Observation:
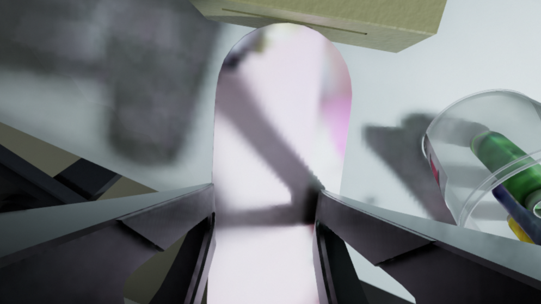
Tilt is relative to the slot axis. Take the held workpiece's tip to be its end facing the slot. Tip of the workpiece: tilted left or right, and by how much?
Left by 7°
